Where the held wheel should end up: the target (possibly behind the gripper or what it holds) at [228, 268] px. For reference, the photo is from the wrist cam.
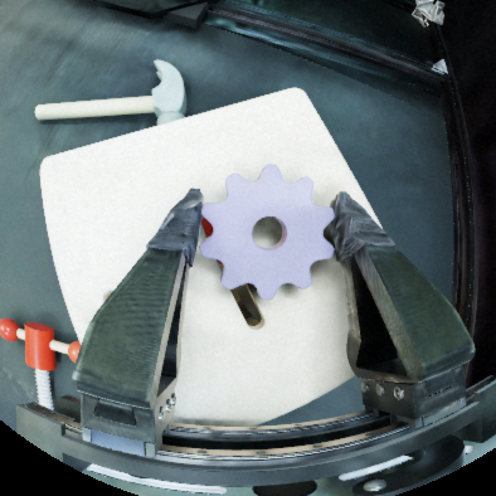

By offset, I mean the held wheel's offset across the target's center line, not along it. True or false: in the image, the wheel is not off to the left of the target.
True

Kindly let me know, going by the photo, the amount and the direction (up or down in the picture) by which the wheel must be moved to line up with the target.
Down, 15.3 mm

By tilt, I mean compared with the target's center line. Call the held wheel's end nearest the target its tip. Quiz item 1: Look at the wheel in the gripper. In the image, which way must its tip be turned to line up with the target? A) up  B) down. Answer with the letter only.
B

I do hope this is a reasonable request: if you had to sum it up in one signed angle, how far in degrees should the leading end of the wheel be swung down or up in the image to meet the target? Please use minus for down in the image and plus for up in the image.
-12°

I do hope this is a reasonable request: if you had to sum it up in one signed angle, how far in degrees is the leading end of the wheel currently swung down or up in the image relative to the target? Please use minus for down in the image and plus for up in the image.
+12°
